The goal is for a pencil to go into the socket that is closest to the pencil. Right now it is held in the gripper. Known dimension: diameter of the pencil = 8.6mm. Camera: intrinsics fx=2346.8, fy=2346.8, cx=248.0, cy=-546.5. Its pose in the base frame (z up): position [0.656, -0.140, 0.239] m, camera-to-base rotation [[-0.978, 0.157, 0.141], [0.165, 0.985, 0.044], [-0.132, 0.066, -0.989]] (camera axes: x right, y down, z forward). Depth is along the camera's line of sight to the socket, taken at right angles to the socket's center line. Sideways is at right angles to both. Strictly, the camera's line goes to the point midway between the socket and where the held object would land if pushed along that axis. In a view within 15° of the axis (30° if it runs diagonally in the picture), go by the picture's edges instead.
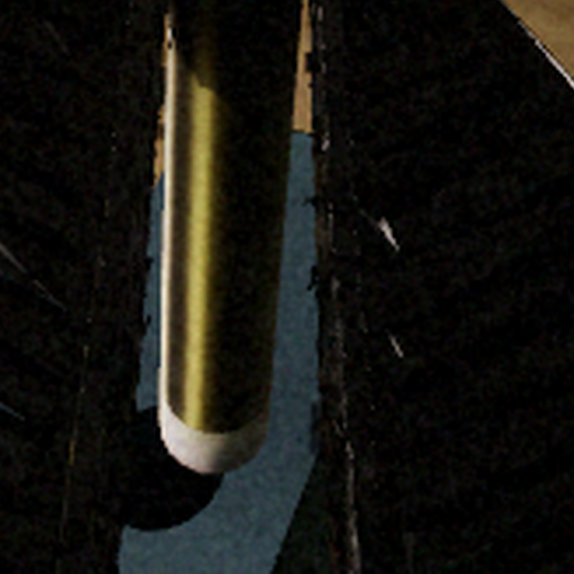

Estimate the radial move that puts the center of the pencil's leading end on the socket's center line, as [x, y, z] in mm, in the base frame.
[5.5, 0.0, 0.0]
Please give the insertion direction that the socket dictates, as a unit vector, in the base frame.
[0.00, 0.83, -0.55]
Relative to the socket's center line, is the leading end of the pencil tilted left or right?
Left
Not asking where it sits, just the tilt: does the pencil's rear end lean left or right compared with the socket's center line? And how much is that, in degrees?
12 degrees right
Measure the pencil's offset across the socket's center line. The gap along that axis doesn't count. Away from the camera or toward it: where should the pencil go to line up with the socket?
Away from it
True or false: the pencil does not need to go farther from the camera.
False
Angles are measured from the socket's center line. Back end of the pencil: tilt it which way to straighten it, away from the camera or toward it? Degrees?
Away from the camera, 8°
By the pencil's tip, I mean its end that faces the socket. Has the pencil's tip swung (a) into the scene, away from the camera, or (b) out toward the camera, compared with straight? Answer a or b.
a
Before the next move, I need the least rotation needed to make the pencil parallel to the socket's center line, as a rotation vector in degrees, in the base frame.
[3, 8, 12]
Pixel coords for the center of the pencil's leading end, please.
(213, 426)
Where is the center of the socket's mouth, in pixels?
(161, 465)
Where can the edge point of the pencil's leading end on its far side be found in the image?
(194, 378)
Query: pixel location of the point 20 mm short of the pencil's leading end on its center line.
(220, 288)
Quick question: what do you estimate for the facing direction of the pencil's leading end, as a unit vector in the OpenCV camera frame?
[-0.04, 0.77, 0.64]
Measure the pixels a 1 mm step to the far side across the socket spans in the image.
11.1
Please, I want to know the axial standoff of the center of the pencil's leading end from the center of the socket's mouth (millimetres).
4.9
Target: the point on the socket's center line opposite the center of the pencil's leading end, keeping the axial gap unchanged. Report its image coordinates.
(146, 432)
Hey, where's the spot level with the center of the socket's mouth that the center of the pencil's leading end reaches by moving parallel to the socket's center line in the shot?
(227, 459)
